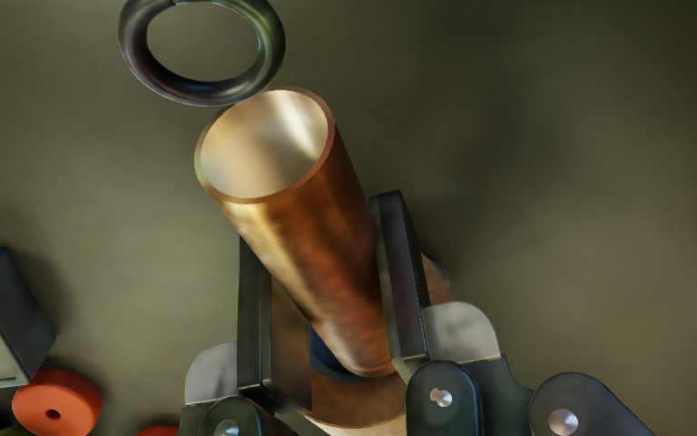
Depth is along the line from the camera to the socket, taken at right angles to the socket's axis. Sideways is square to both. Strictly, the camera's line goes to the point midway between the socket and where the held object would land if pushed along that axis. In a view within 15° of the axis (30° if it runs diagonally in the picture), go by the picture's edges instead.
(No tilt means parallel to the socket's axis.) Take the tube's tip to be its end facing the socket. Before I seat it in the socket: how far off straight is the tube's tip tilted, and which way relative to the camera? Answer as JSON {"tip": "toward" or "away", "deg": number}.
{"tip": "toward", "deg": 4}
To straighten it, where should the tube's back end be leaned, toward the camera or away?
It should be leaned toward the camera.
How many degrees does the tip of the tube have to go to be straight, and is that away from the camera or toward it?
4°, away from the camera
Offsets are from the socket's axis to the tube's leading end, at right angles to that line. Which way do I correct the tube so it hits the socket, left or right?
left
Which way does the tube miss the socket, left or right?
right
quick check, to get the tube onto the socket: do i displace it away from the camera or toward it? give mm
away from the camera, 7.3 mm
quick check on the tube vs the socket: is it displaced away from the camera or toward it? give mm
toward the camera, 7.3 mm
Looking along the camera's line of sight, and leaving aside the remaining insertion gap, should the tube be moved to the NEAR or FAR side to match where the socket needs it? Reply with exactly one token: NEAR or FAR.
FAR
